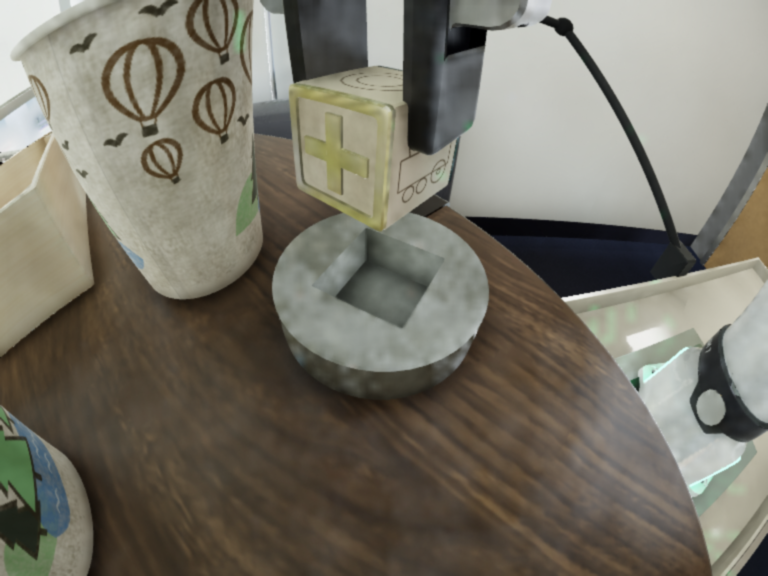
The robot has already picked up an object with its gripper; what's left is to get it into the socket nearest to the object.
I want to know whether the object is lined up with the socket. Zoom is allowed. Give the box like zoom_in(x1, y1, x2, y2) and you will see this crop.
zoom_in(180, 30, 610, 460)
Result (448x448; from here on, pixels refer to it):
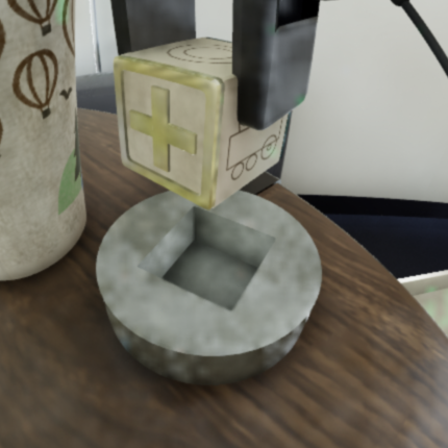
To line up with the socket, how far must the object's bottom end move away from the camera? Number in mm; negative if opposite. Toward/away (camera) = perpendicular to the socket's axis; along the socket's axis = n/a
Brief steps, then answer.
Leading end at [203, 161], socket at [210, 251]
Gap along the axis ≈ 31.8 mm
Pushed straight in, it lands at [200, 247]
Its miss has a component of 3.8 px farther from the camera
Scale that way ≈ 2.23 px/mm
Offset = 3.8 / 2.23 = 1.7 mm
Final answer: -1.7
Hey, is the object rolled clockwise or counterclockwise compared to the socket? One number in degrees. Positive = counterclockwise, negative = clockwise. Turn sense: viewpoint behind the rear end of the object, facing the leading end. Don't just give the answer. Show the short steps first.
Across its leading end, its midline runs from [163, 143] to [250, 183]
Matched to the socket, that would run from [157, 147] to [255, 179]
So it's rolled about 10° clockwise
Final answer: -10
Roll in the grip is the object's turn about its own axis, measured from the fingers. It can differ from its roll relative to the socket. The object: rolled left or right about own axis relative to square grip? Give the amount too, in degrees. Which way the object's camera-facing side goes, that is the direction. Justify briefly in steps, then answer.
Across its leading end, its midline runs from [163, 143] to [250, 183]
Square in the fingers, that would run from [163, 143] to [250, 183]
So it's rolled about 0°
Final answer: 0°
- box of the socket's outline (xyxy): [136, 206, 276, 311]
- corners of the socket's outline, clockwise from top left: [193, 206], [276, 238], [231, 311], [136, 266]
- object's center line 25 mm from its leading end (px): [209, 69]
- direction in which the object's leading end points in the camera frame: [-0.06, 0.66, 0.75]
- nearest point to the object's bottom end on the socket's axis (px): [215, 165]
